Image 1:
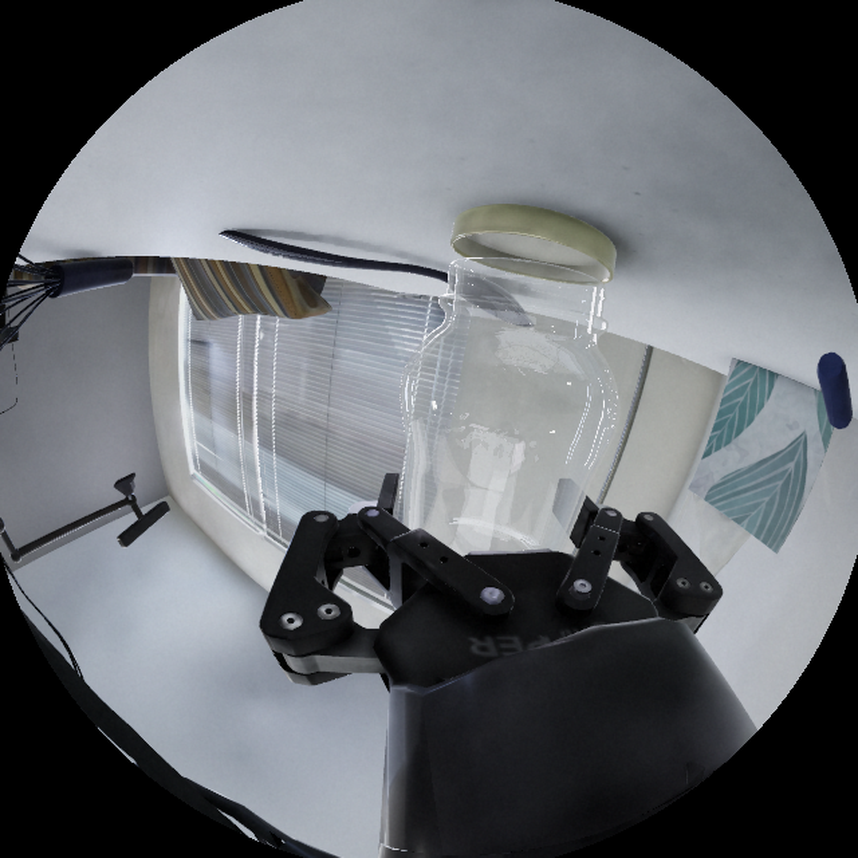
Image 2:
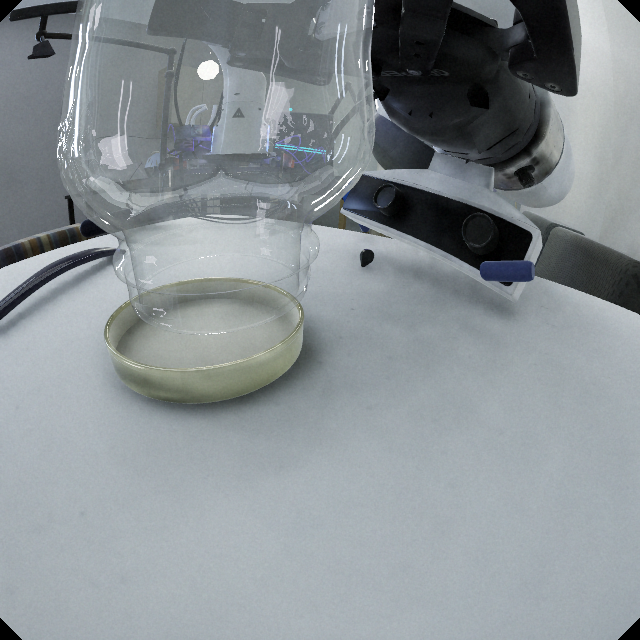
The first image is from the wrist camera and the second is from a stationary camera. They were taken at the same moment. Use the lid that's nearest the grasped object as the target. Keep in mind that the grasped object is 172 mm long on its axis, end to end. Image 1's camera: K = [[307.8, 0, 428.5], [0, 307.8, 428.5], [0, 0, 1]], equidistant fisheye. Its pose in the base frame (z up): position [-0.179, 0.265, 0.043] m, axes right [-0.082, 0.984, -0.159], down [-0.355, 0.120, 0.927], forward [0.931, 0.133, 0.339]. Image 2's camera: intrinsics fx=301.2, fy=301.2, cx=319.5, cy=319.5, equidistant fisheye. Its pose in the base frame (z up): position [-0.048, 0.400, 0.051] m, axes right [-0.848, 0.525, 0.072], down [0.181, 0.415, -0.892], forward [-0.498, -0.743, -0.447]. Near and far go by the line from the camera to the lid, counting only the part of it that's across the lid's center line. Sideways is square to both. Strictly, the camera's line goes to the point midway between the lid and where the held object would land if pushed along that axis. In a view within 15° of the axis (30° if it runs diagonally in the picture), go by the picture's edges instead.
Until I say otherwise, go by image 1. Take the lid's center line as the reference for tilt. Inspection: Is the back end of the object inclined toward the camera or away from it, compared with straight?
The back end is inclined 4° away from the camera.

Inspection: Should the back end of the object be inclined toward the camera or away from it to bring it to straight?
The back end should be inclined 4° toward the camera.

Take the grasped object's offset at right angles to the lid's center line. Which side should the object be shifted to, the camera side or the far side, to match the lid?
The far side, 7.5 mm.

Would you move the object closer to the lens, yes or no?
No

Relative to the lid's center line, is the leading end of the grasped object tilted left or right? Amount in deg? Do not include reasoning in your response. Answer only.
4 degrees left

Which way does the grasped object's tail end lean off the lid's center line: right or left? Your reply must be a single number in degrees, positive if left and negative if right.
-4

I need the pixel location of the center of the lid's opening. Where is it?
(531, 261)

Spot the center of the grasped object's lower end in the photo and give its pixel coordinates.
(528, 272)

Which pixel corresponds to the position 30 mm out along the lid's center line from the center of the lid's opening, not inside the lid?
(519, 332)

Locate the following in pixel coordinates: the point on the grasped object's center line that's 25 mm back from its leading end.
(520, 336)

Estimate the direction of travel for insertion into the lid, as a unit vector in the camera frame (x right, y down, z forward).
[0.16, -0.93, -0.34]

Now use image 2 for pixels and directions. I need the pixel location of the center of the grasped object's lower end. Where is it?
(218, 284)

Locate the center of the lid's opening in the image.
(202, 310)

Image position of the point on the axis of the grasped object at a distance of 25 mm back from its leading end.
(214, 209)

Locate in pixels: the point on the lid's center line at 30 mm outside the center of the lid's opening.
(196, 216)

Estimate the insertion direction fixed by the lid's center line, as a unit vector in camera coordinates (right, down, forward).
[-0.07, 0.89, 0.45]

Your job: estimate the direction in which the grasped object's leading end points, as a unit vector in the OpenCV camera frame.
[-0.08, 0.84, 0.53]

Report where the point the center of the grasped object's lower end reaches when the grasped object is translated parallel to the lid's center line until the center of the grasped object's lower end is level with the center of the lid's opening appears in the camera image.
(219, 303)

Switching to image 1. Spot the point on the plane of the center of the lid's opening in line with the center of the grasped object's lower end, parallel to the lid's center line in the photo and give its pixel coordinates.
(530, 256)
